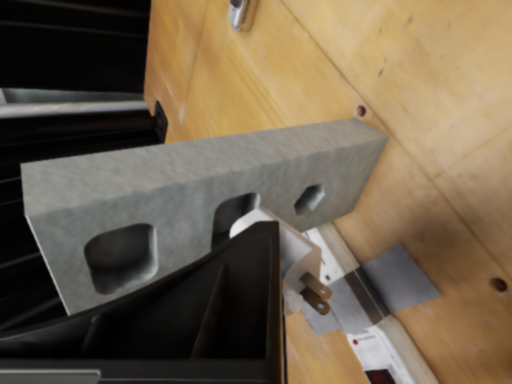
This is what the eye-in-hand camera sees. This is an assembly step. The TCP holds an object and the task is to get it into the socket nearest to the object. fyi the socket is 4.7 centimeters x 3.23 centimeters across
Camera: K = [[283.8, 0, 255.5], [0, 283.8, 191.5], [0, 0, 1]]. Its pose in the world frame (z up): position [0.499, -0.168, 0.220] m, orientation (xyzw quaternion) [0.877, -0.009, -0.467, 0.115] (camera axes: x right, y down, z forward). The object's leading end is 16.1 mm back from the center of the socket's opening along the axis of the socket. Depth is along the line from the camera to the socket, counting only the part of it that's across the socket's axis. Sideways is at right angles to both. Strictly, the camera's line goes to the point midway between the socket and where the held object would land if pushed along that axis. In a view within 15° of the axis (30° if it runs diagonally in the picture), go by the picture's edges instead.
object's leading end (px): (251, 239)
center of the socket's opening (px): (235, 224)
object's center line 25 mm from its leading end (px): (280, 263)
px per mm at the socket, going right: 1.6
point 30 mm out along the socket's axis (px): (261, 258)
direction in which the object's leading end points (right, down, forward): [-0.64, -0.43, 0.64]
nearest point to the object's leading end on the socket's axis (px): (248, 241)
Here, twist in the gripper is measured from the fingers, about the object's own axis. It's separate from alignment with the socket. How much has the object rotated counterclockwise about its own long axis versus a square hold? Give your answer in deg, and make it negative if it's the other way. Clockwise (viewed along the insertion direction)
-1
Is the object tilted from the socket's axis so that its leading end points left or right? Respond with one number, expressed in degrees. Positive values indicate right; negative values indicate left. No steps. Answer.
-9
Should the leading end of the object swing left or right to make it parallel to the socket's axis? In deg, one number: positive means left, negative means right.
-9
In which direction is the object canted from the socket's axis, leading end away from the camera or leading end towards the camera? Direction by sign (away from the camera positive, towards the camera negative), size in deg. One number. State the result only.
4
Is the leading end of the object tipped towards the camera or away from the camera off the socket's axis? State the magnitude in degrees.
4° away
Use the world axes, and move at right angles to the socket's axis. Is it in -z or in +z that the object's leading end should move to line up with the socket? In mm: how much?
1 mm +z
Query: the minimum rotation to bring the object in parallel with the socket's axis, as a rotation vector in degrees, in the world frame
[-3, -4, -9]
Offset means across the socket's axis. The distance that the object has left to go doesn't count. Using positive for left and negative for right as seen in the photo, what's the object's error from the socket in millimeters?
-2 mm
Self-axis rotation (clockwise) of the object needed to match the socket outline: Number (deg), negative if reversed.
13
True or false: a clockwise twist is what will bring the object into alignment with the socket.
True
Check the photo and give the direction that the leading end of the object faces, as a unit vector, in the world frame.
[-0.92, 0.37, 0.09]
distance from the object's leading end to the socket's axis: 2 mm
